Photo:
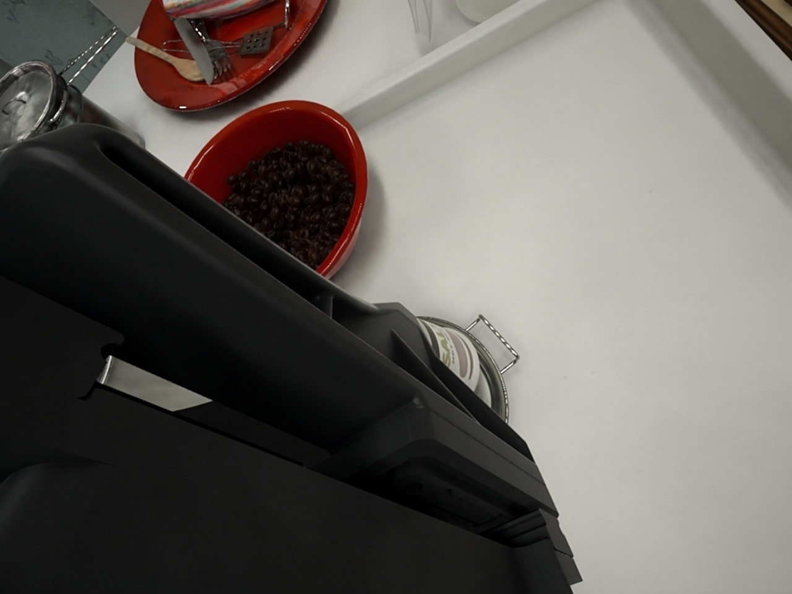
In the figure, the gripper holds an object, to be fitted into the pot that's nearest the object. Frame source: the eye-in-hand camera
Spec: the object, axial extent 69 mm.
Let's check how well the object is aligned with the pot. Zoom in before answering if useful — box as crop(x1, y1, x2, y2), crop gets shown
crop(230, 200, 610, 580)
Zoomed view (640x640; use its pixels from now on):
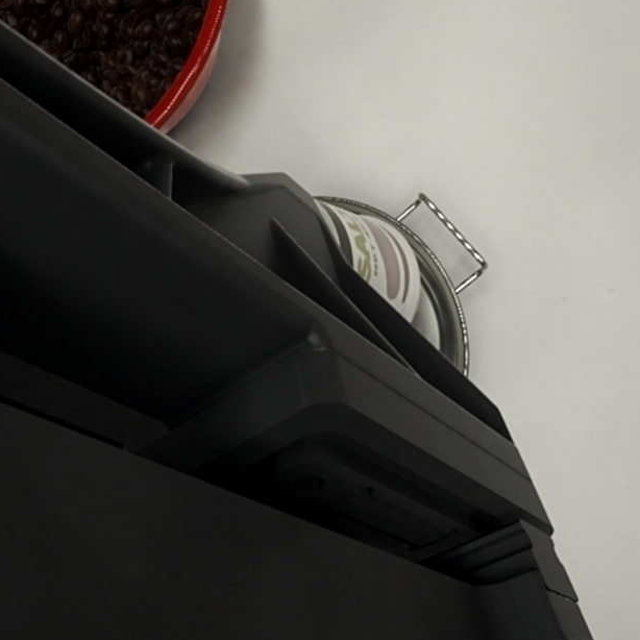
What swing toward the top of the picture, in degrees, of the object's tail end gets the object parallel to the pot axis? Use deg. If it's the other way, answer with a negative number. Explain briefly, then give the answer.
Leading end at (353, 284)
10 mm back along its center line: (338, 280)
If it were straight, that would be at (347, 283)
The difference has a component of 3.2 px toward the top of the picture
At about 3.32 px/mm, that's 3.2 / 3.32 = 1.0 mm
Its tail end leans asin(1.0 / 10) = 6° that way, so its leading end points toward the bottom of the picture
=> -6
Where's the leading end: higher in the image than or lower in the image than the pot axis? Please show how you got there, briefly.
Leading end at (353, 284), pot at (313, 342)
Gap along the axis ≈ 7.5 mm
Pushed straight in, it lands at (357, 285)
Its miss has a component of 56.7 px toward the top of the picture
Scale that way ≈ 3.1 px/mm
Offset = 56.7 / 3.1 = 18.3 mm
=> higher
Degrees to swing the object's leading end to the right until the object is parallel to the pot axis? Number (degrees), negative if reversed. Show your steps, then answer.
Leading end at (353, 284)
10 mm back along its center line: (338, 280)
If it were straight, that would be at (347, 283)
The difference has a component of 8.5 px to the left
At about 3.21 px/mm, that's 8.5 / 3.21 = 2.6 mm
Its tail end leans asin(2.6 / 10) = 15° that way, so its leading end points to the right
=> -15
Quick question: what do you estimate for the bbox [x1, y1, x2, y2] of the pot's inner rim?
[183, 201, 462, 502]
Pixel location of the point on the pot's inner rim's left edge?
(183, 339)
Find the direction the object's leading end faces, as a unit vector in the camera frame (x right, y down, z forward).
[0.55, 0.29, 0.79]
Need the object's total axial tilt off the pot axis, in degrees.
16 degrees
